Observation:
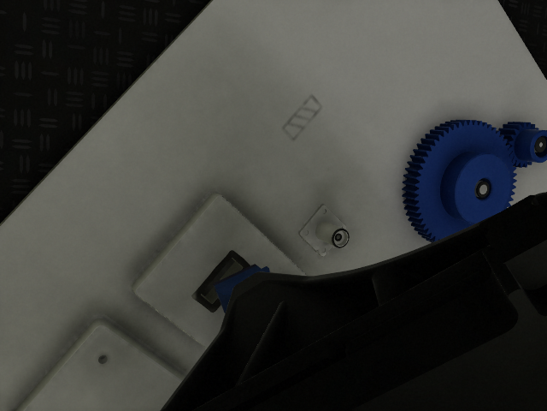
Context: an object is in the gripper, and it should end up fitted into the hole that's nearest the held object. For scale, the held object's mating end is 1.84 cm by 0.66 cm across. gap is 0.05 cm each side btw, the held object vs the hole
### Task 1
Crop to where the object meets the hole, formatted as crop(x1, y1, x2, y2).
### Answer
crop(170, 200, 300, 330)
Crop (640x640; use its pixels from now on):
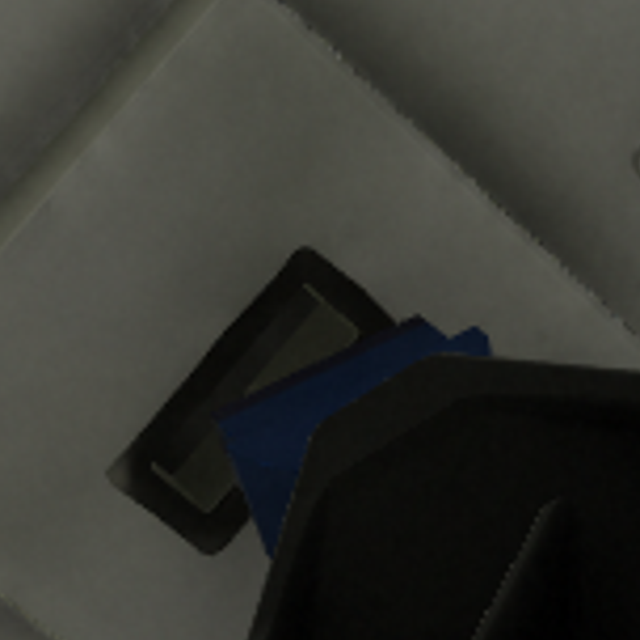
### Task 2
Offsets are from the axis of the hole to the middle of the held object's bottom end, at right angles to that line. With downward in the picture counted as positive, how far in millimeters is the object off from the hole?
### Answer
-3 mm
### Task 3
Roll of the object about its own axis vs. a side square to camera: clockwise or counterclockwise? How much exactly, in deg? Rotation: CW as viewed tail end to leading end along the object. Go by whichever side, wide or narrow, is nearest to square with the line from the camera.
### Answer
25 degrees clockwise
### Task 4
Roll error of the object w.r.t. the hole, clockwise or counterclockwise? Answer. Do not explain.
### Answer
clockwise
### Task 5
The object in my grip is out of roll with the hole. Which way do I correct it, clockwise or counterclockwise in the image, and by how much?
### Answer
Counterclockwise, by 27°.
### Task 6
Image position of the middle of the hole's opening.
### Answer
[258, 400]
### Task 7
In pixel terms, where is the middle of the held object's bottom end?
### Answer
[327, 398]
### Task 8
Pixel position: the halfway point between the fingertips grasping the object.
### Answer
[431, 439]
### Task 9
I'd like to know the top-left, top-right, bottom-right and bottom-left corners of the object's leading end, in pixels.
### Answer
[209, 413], [418, 313], [442, 384], [235, 485]
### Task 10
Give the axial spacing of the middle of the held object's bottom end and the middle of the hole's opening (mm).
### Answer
9
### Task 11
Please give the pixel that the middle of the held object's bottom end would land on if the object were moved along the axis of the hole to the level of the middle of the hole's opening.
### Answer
[288, 364]
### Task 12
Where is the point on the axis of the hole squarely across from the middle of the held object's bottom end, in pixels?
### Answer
[297, 435]
